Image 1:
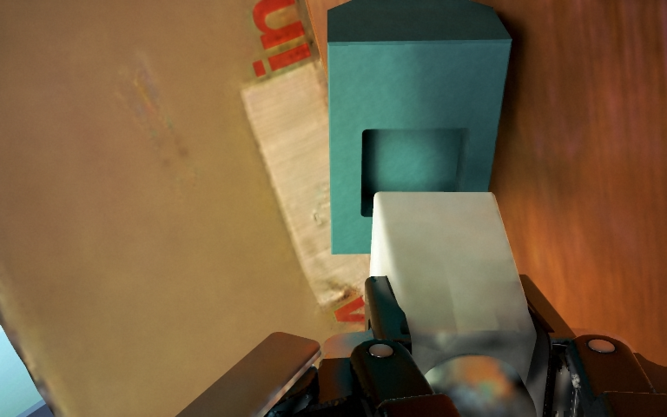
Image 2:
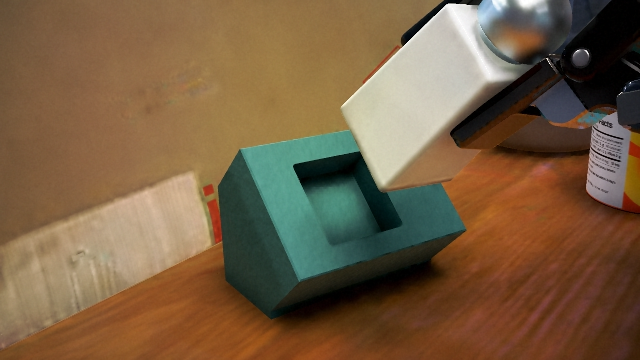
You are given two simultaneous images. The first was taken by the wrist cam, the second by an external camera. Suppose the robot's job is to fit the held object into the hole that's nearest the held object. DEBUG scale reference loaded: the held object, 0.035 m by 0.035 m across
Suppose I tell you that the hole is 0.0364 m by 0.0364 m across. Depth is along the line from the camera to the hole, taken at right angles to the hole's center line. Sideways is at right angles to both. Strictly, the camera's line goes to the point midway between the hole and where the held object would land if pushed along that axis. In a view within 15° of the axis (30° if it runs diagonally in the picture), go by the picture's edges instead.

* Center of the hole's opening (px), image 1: (413, 174)
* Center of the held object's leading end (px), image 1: (428, 240)
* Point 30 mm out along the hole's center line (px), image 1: (424, 226)
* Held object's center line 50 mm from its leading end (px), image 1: (459, 359)
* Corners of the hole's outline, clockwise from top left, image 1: (362, 129), (471, 127), (460, 215), (360, 217)
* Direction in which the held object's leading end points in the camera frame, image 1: [-0.02, -0.52, 0.86]
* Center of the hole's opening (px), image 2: (348, 195)
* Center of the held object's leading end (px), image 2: (395, 145)
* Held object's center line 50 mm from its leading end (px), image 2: (485, 56)
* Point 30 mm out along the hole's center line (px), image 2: (384, 155)
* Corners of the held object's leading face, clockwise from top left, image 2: (337, 108), (409, 103), (451, 182), (379, 194)
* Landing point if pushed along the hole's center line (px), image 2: (349, 196)
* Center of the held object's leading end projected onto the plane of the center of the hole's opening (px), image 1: (415, 173)
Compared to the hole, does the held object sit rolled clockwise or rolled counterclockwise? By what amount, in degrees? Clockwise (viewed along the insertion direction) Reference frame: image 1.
Clockwise, 2°
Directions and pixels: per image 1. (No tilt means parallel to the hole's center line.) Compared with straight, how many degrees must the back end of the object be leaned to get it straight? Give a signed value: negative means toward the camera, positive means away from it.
+4°
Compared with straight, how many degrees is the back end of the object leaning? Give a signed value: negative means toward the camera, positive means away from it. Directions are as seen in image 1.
-4°
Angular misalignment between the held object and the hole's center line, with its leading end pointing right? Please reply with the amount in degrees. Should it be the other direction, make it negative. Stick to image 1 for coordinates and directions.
-1
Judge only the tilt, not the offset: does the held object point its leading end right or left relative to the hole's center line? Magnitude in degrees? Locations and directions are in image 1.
Left, 1°
